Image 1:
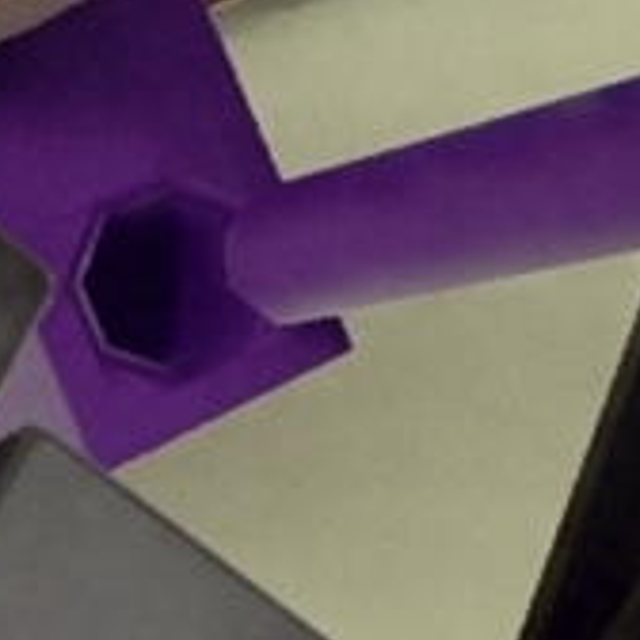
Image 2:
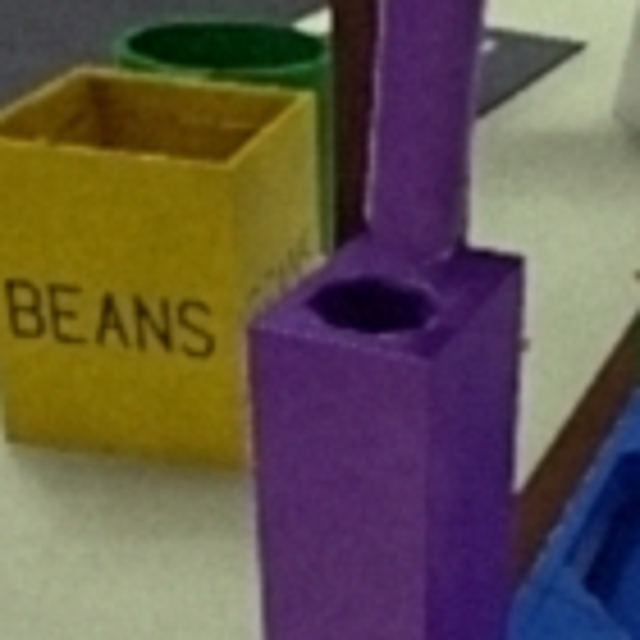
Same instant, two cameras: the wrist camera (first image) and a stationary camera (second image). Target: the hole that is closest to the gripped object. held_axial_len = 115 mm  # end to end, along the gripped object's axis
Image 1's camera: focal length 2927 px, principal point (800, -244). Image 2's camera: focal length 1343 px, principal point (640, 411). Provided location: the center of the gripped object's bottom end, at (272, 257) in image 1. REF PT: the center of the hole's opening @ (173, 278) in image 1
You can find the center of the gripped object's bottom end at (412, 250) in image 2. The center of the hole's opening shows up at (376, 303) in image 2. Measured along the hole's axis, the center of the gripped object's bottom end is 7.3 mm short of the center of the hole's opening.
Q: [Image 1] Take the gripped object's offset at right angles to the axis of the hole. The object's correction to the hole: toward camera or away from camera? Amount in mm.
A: Toward camera, 4.6 mm.
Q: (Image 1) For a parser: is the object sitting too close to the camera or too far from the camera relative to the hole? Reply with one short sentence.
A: It is too far from the camera.
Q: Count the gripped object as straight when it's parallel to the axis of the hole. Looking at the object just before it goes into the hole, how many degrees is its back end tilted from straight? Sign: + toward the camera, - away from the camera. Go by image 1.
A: -5°
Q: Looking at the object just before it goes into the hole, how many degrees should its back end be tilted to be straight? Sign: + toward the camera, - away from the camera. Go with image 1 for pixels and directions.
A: +5°
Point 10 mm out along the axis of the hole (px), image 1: (219, 264)
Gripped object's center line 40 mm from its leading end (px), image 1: (572, 182)
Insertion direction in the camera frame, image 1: [-0.48, 0.24, 0.84]
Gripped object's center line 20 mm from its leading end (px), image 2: (429, 57)
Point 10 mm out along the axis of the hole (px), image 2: (376, 213)
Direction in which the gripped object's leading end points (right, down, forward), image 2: [-0.17, 0.84, 0.52]
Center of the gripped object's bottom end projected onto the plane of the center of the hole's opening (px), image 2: (411, 315)
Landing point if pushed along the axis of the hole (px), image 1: (237, 267)
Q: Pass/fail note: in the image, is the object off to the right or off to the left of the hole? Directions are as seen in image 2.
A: Off to the right
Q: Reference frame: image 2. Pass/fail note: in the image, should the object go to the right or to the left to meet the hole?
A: To the left
